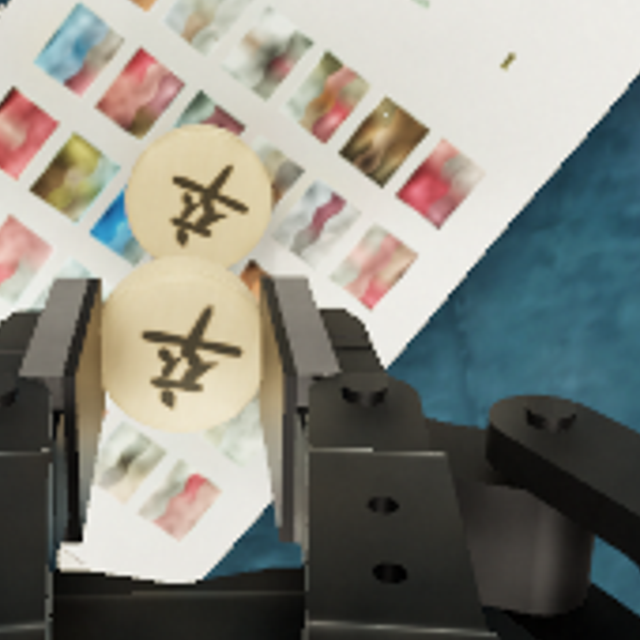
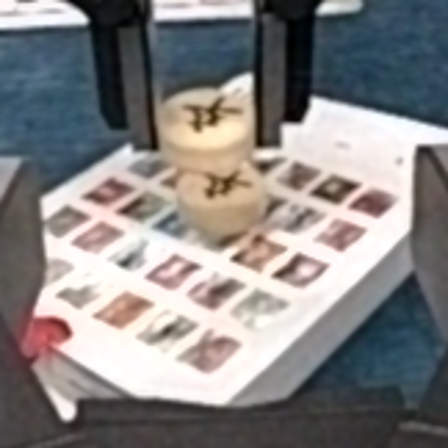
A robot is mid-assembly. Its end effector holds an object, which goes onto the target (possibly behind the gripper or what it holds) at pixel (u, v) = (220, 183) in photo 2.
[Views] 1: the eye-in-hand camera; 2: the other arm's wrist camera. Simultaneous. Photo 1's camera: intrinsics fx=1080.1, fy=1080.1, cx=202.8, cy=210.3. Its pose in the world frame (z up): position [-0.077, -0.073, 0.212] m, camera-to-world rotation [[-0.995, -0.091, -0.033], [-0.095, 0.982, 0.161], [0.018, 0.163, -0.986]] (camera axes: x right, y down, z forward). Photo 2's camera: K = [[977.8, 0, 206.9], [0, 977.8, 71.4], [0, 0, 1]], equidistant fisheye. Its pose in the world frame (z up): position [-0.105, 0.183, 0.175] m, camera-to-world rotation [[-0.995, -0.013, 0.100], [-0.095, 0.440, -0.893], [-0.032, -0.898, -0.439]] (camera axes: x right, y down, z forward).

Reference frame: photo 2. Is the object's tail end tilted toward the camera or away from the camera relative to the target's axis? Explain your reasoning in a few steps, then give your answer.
Leading end at (207, 147)
10 mm back along its center line: (206, 113)
If it were straight, that would be at (206, 112)
The difference has a component of 1.6 px toward the camera
At about 1.93 px/mm, that's 1.6 / 1.93 = 0.8 mm
Its tail end leans asin(0.8 / 10) = 5° that way, so its leading end points away from the camera
Final answer: toward
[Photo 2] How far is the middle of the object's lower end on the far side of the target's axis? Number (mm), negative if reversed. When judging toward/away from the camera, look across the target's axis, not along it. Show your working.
Leading end at (207, 147), target at (220, 183)
Gap along the axis ≈ 21.7 mm
Pushed straight on, it lands at (210, 218)
Its miss has a component of 34.1 px toward the camera
Scale that way ≈ 2.04 px/mm
Offset = 34.1 / 2.04 = 16.7 mm
Final answer: -16.7
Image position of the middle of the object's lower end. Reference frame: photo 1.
(181, 332)
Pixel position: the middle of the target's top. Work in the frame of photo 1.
(199, 202)
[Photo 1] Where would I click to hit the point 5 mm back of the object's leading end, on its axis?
(181, 344)
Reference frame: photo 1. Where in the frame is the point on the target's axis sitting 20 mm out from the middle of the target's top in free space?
(201, 223)
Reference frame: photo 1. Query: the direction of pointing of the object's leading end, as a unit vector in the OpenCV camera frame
[-0.02, -0.25, 0.97]
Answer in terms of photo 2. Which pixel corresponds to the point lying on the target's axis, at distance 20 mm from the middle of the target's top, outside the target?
(219, 120)
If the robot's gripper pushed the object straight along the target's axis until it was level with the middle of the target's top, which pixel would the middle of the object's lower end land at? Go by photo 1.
(181, 298)
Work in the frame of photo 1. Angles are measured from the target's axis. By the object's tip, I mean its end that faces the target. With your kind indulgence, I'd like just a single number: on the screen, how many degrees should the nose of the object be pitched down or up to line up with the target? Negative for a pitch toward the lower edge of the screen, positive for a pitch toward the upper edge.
-5°
